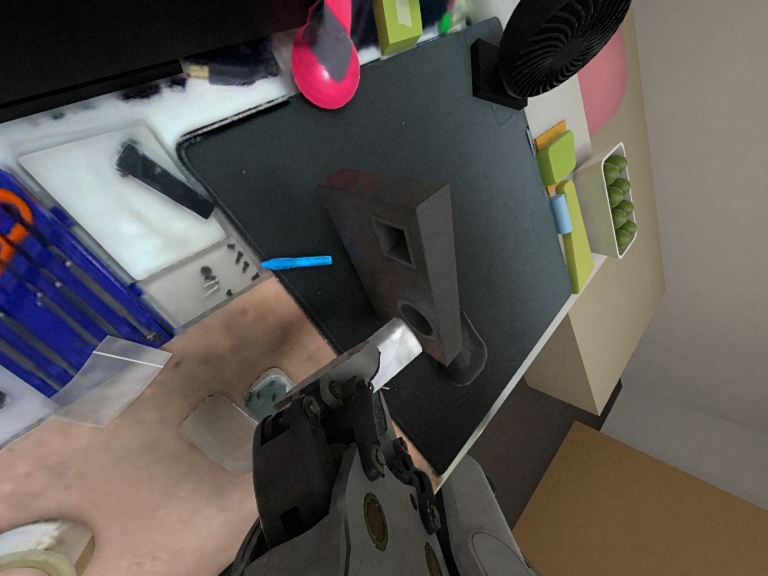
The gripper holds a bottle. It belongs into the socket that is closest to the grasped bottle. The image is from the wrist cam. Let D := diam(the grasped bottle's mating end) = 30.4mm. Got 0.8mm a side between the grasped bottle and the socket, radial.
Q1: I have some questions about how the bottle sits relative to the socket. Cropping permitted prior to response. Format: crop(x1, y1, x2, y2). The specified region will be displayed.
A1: crop(380, 300, 480, 400)
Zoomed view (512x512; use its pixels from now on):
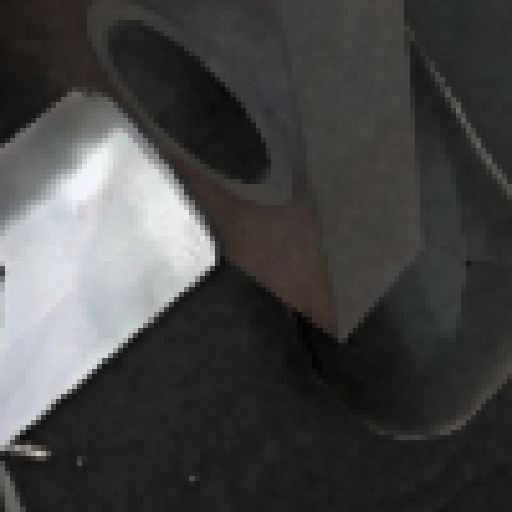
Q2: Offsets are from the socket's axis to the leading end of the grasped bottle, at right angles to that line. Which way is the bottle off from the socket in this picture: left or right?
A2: right
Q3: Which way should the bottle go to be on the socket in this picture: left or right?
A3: left
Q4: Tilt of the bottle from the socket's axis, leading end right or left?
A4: Right
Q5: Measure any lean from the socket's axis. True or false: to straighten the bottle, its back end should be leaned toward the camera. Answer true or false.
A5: true
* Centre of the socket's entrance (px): (184, 102)
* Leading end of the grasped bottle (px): (153, 164)
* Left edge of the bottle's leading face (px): (89, 85)
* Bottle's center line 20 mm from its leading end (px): (42, 255)
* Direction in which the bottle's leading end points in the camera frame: [0.78, -0.60, 0.18]
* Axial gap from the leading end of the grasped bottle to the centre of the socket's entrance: 11.4 mm
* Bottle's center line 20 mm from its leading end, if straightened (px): (53, 264)
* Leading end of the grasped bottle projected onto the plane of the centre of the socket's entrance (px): (206, 110)
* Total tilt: 10°
